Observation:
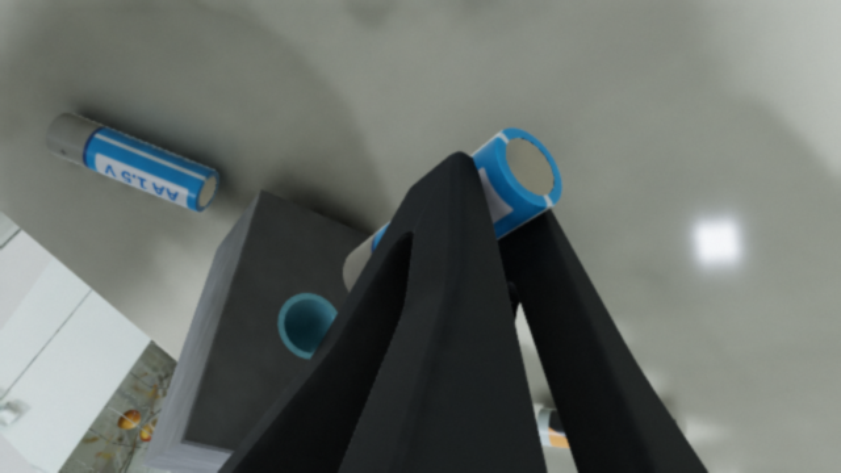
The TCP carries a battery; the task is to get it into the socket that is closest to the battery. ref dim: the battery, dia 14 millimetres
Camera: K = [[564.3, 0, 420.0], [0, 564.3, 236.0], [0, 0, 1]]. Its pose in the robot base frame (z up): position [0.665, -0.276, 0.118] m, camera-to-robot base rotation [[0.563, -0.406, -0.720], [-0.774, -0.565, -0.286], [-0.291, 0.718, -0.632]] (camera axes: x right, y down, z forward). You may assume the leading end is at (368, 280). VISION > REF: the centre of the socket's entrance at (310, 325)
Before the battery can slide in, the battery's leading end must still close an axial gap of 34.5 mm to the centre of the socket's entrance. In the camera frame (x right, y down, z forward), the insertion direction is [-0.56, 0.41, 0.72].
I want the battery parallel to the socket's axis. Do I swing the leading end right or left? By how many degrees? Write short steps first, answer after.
Leading end at (368, 280)
50 mm back along its center line: (530, 165)
If it were straight, that would be at (528, 164)
The difference has a component of 2.0 px right
At about 5.32 px/mm, that's 2.0 / 5.32 = 0.4 mm
Its back end leans asin(0.4 / 50) = 0° that way
So: 0°
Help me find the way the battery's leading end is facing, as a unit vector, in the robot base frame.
[-1.00, 0.00, 0.00]
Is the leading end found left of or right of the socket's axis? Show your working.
Leading end at (368, 280), socket at (310, 325)
Gap along the axis ≈ 34.5 mm
Pushed straight in, it lands at (303, 327)
Its miss has a component of 7.1 px left
Scale that way ≈ 3.63 px/mm
Offset = 7.1 / 3.63 = 2.0 mm
So: left
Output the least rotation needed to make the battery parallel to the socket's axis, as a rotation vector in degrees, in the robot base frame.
[0, 0, 0]
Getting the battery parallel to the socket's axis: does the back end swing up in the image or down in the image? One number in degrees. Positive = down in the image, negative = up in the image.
0
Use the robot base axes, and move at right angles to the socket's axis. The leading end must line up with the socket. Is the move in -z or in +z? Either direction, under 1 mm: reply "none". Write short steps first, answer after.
Move right ≈ 2.0 mm, along [0.01, -0.94, -0.35]
Move down in the image ≈ -1.0 mm, along [0.00, -0.35, 0.94]
z: 2.0 × -0.35 + -1.0 × 0.94 = -1.6 mm
So: -z
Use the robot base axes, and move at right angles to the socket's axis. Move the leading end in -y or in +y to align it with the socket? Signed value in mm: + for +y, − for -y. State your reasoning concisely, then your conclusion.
Move right ≈ 2.0 mm, along [0.01, -0.94, -0.35]
Move down in the image ≈ -1.0 mm, along [0.00, -0.35, 0.94]
y: 2.0 × -0.94 + -1.0 × -0.35 = -1.5 mm
So: -1.5
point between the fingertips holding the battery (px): (478, 192)
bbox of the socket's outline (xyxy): [284, 299, 336, 352]
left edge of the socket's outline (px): (284, 319)
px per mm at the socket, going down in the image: 3.6
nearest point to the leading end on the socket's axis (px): (376, 278)
